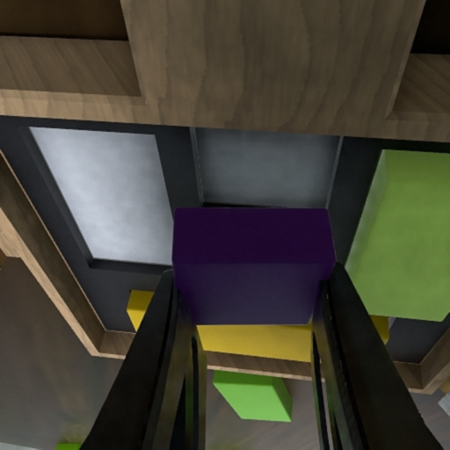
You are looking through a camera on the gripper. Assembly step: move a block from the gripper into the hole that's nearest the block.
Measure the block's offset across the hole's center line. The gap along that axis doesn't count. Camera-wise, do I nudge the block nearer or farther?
nearer

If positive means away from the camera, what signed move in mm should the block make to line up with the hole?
-2.0 mm

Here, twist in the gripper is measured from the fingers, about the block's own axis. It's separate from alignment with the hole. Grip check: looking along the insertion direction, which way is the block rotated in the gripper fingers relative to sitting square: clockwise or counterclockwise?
Clockwise
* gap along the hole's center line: 16.7 mm

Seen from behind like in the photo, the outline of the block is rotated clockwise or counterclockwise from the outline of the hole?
clockwise

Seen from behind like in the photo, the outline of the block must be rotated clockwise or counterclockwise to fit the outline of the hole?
counterclockwise

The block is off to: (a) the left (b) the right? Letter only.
a
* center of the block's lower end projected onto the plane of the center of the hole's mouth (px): (254, 182)
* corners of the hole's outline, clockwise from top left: (187, 120), (345, 130), (325, 223), (200, 213)
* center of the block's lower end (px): (246, 246)

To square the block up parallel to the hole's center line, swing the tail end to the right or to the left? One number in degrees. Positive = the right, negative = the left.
-8

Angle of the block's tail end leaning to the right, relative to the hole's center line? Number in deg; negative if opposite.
8

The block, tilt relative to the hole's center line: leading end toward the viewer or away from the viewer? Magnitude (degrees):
toward, 1°

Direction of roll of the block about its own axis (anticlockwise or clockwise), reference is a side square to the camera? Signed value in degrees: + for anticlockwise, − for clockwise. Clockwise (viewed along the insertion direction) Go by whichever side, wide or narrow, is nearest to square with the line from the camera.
-5
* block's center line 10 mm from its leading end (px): (248, 292)
